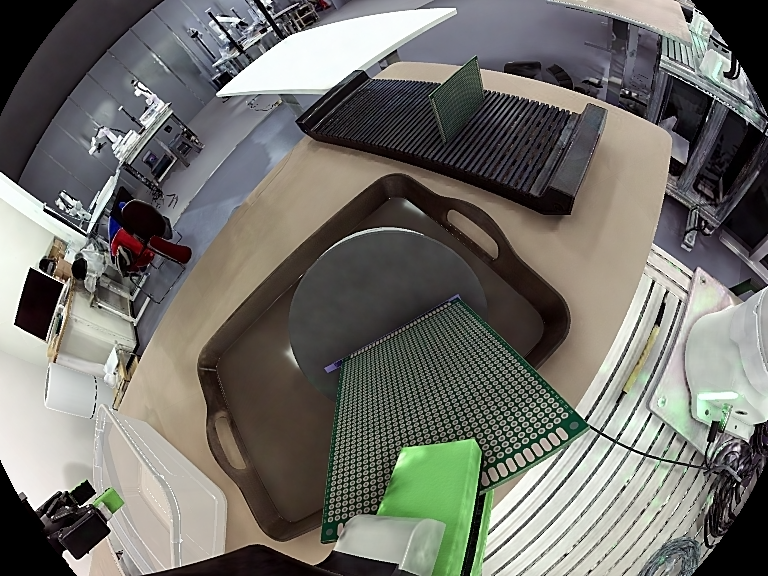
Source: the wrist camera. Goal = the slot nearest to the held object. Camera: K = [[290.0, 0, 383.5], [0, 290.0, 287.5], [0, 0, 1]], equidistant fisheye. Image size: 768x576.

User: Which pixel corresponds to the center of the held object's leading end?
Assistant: [400, 329]
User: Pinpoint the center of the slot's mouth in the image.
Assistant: [390, 335]
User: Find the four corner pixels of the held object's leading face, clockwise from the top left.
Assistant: [342, 358], [457, 296], [458, 299], [344, 360]
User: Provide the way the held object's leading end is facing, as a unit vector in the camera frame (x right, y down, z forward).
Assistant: [-0.06, -0.24, 0.97]
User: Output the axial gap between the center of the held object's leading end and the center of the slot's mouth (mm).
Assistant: 1.6
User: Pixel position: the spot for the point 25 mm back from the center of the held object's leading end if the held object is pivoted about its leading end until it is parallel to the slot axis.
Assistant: [405, 348]
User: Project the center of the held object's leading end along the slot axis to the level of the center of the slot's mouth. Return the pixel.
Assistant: [399, 328]
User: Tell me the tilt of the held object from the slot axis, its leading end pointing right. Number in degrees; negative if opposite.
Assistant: -0.6
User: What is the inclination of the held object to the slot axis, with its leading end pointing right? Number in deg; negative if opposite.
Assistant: -0.6
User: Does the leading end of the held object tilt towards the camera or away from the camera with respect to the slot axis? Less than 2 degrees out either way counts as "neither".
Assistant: neither
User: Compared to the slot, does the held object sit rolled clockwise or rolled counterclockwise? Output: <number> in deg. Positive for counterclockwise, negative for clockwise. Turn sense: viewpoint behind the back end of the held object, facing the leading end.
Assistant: -1.3
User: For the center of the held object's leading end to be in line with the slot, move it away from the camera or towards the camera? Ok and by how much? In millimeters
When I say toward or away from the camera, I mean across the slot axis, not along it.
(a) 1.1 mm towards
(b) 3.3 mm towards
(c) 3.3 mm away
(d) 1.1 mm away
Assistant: c
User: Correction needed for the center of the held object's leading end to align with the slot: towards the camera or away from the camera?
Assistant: Away
